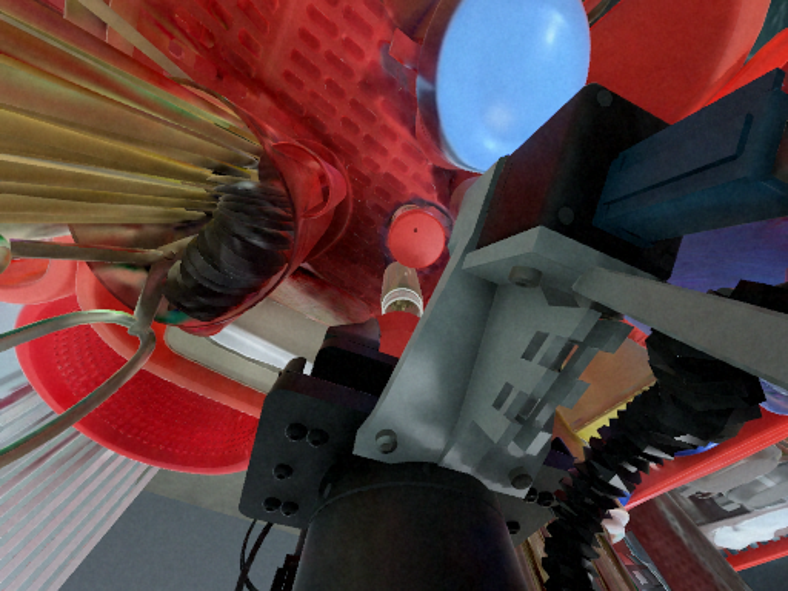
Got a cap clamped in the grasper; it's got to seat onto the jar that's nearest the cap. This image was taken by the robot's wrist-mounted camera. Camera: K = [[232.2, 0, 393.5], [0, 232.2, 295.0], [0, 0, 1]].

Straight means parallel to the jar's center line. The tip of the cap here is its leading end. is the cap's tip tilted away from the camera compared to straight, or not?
no
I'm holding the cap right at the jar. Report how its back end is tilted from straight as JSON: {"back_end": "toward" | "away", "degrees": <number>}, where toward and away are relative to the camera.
{"back_end": "away", "degrees": 11}
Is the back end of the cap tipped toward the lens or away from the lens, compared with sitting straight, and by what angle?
Away from the lens, 11°
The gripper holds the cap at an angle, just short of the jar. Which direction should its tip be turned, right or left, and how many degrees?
Left, 6 degrees
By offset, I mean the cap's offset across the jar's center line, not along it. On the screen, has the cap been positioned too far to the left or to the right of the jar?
It has been positioned too far to the left.
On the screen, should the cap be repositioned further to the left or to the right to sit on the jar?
It should be repositioned further to the right.
